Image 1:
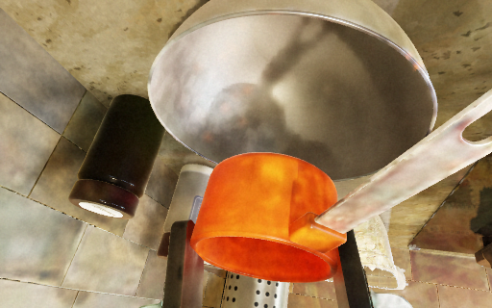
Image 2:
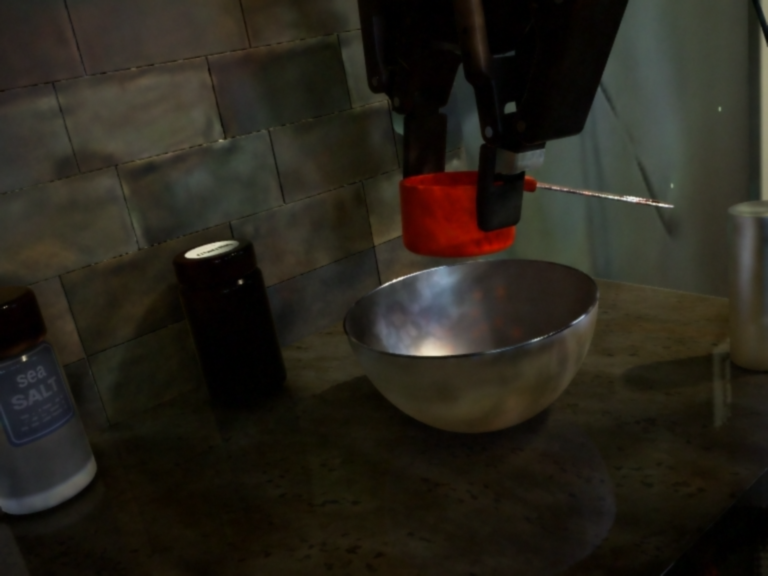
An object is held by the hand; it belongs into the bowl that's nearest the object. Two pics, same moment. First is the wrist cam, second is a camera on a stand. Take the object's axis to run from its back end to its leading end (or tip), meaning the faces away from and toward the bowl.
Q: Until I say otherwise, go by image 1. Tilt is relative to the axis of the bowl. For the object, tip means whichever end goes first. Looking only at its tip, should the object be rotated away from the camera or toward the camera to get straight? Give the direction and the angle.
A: Toward the camera, 7°

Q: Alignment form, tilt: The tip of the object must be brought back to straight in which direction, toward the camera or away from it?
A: The tip must be brought back 7° toward the camera.

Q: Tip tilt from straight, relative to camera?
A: 7° away from the camera.
